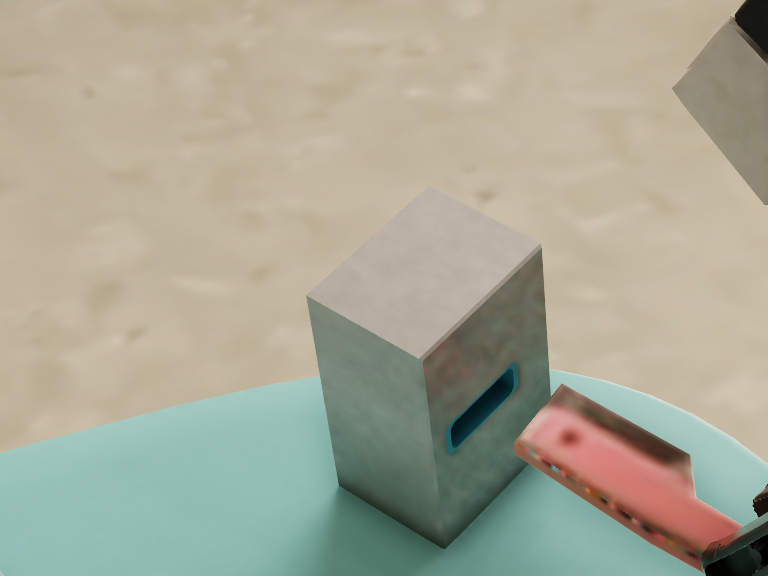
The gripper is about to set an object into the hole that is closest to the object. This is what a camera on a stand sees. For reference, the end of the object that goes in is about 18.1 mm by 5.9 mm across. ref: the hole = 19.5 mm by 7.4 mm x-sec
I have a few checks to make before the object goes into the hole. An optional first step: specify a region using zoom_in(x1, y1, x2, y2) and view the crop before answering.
zoom_in(270, 156, 690, 576)
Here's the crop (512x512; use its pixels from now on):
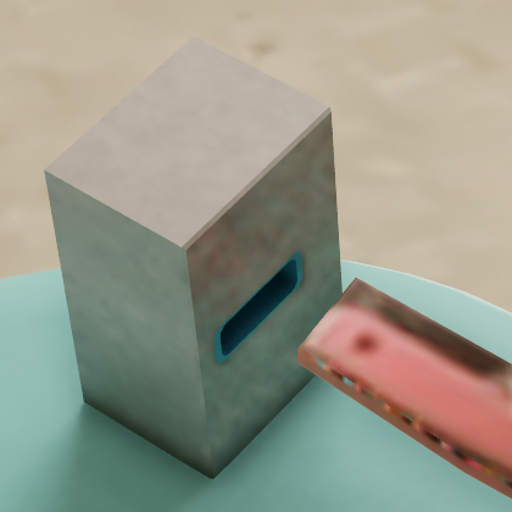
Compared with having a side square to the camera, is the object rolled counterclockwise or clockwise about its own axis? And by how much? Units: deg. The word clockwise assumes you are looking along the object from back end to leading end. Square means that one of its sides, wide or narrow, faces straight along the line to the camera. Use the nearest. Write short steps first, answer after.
Across its leading end, its midline runs from [291, 352] to [355, 283]
Square to the camera, that would run from [297, 364] to [350, 271]
So it's rolled about 32° clockwise
Answer: 32° clockwise
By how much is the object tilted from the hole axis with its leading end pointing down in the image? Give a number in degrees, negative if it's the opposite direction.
-1
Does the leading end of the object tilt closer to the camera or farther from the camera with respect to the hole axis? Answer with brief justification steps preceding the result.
Leading end at [324, 317]
30 mm back along its center line: [478, 407]
If it were straight, that would be at [475, 402]
The difference has a component of 4.7 px farther from the camera
At about 2.36 px/mm, that's 4.7 / 2.36 = 2.0 mm
Its back end leans asin(2.0 / 30) = 4° that way, so its leading end points closer to the camera
Answer: closer
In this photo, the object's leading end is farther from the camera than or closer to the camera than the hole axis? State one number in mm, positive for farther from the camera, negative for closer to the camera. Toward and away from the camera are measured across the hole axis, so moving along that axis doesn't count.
8.7
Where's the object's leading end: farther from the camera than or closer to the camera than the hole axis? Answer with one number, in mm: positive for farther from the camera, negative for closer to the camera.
8.7
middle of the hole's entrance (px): [259, 307]
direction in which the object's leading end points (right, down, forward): [-0.78, -0.44, 0.44]
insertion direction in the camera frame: [-0.76, -0.42, 0.50]
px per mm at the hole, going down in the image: 6.2
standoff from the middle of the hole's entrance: 6.8 mm
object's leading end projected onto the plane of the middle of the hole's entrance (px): [291, 299]
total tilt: 4°
